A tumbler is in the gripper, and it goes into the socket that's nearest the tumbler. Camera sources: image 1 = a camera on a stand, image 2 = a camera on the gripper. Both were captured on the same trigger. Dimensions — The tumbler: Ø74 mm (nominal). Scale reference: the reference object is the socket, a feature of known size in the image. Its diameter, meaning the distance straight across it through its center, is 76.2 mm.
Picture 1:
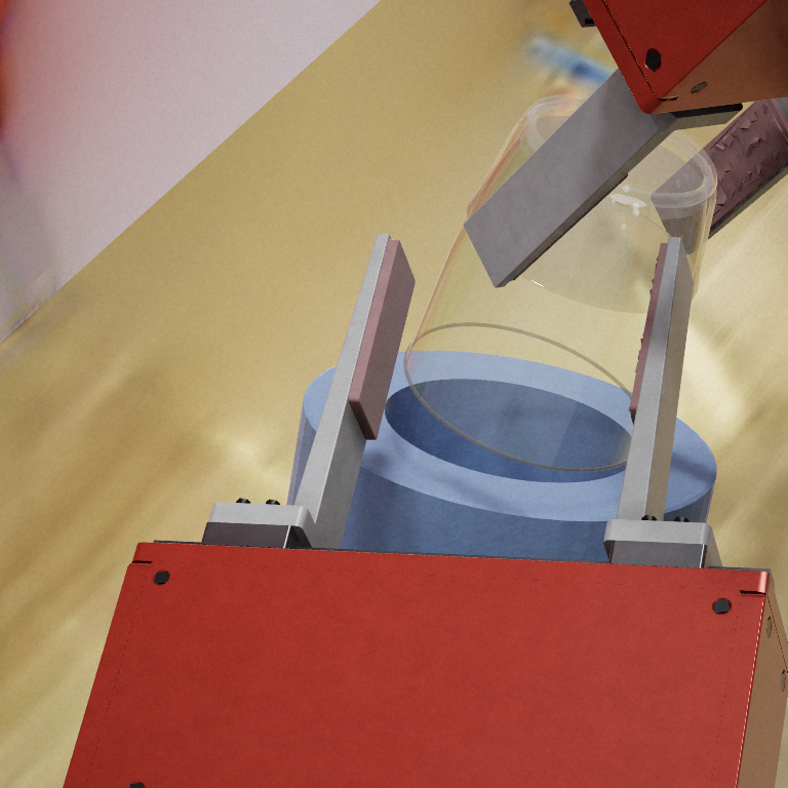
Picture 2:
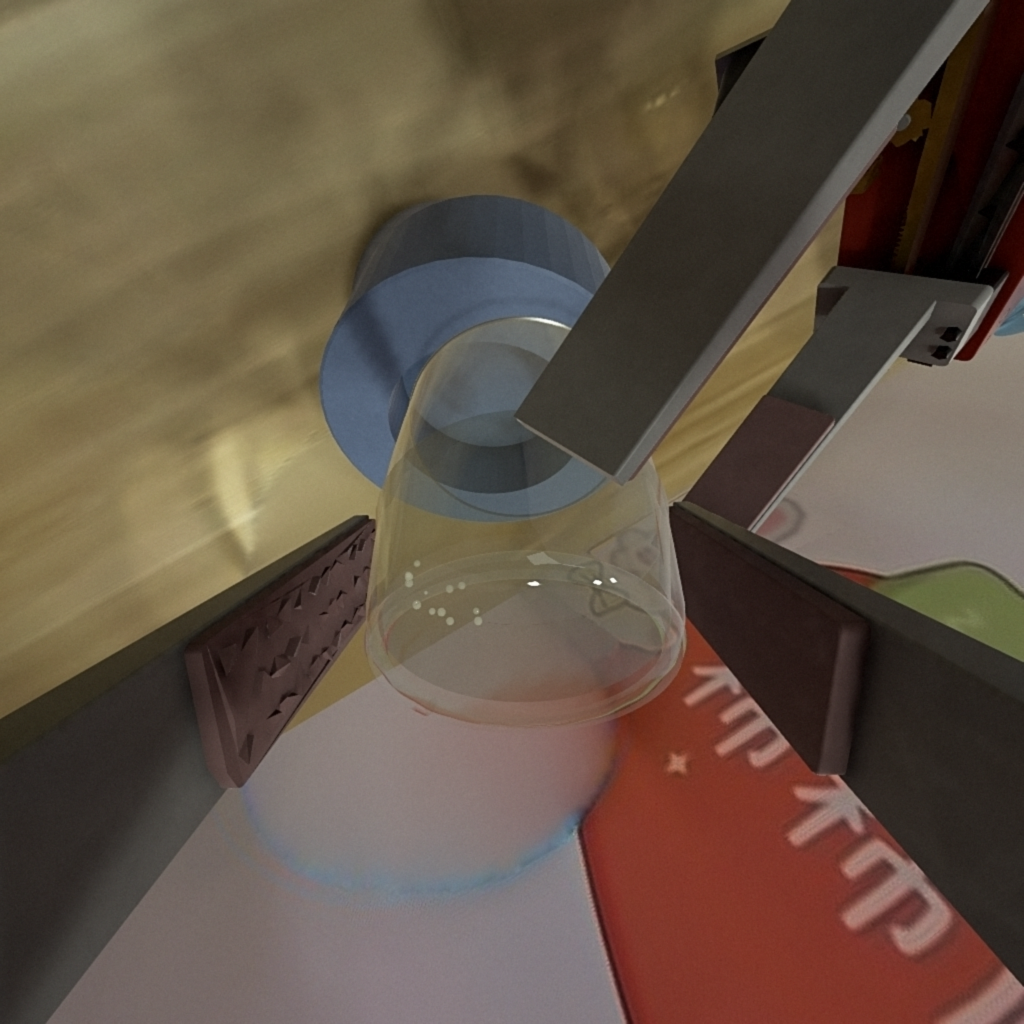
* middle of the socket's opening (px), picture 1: (510, 428)
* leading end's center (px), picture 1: (525, 396)
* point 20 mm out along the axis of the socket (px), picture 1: (522, 366)
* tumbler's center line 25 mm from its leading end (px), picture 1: (552, 324)
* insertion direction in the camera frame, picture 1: [-0.16, 0.92, 0.36]
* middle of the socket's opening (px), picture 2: (487, 432)
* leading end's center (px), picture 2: (519, 433)
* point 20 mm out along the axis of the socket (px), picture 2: (485, 468)
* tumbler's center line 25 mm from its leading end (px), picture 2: (520, 476)
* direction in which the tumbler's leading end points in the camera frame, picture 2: [0.00, -0.65, 0.76]
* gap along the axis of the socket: 0.0186 m
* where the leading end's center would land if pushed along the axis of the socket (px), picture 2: (518, 399)
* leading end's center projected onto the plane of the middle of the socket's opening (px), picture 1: (514, 455)
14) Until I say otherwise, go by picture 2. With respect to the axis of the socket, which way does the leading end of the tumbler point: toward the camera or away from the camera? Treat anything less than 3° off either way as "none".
away
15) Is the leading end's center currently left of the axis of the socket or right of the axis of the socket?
right
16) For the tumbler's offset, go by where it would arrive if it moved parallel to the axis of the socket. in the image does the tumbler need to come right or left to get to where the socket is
left
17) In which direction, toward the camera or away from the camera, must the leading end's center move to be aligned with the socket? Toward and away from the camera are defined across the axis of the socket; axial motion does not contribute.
away
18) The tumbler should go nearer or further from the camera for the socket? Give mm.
Further, 16.2 mm.
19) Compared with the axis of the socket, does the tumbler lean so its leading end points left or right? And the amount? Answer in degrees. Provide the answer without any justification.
1° right
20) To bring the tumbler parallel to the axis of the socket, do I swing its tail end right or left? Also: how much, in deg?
1° right
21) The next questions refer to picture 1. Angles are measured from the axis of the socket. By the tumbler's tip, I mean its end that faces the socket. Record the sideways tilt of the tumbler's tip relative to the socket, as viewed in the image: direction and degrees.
Left, 9°
